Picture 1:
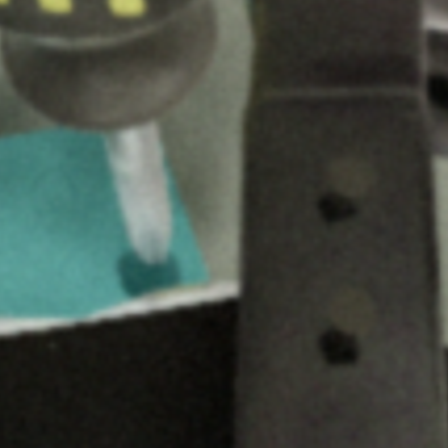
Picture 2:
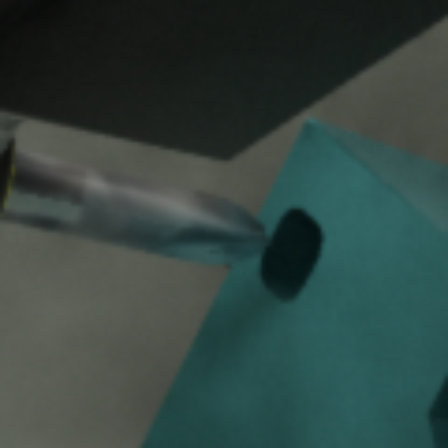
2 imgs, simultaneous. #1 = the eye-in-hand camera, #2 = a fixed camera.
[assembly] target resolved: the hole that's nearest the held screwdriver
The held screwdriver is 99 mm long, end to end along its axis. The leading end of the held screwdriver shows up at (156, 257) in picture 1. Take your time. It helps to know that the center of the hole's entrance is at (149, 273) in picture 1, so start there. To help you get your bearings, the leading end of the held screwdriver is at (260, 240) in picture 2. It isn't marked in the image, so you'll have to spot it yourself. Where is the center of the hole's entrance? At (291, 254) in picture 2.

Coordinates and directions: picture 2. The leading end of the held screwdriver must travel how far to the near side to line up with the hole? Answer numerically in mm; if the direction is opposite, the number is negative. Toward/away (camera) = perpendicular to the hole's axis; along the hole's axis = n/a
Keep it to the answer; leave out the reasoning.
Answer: 1

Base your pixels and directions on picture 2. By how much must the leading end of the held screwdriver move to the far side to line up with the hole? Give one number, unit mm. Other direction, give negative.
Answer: -1

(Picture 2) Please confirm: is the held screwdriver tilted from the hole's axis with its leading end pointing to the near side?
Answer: No

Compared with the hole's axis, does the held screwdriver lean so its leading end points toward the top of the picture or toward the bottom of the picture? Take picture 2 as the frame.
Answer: Up
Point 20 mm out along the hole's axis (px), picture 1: (161, 172)
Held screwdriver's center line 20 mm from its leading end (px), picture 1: (135, 161)
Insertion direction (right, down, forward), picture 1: [-0.08, 0.74, 0.66]
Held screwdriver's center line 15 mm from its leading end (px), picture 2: (139, 213)
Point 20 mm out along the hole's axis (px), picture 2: (108, 193)
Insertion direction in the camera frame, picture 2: [0.81, 0.29, 0.51]
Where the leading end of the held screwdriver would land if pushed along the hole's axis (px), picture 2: (287, 249)
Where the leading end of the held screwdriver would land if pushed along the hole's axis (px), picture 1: (154, 272)

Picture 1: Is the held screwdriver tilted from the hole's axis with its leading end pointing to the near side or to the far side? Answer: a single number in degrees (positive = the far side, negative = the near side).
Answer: 3

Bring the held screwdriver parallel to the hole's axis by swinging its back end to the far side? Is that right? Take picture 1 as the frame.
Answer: Yes
